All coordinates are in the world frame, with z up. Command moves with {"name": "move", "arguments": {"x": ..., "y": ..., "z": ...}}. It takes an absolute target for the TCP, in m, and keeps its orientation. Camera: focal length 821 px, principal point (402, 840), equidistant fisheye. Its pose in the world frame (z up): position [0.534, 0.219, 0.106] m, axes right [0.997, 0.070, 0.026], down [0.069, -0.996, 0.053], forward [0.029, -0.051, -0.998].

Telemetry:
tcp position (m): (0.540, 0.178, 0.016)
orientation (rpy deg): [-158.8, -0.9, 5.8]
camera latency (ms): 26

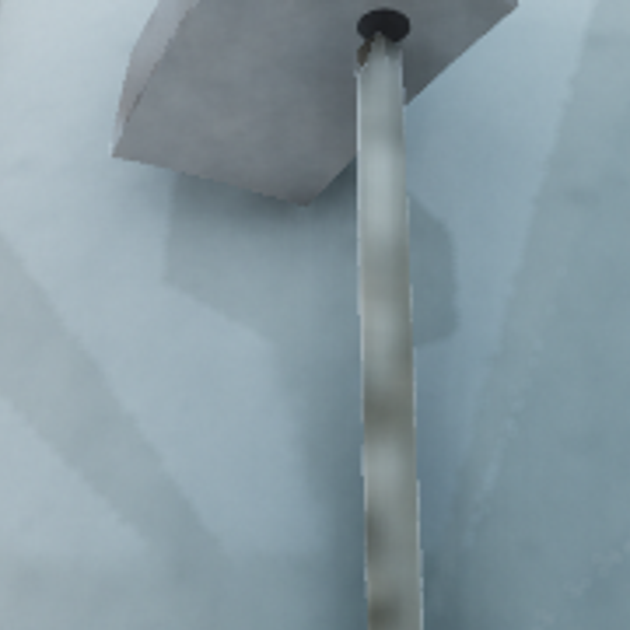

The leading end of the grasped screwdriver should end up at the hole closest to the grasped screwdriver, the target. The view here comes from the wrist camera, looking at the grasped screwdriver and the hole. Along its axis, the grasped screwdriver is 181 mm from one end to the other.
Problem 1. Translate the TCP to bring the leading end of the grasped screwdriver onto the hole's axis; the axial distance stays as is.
{"name": "move", "arguments": {"x": 0.541, "y": 0.178, "z": 0.016}}

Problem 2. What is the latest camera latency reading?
26 ms
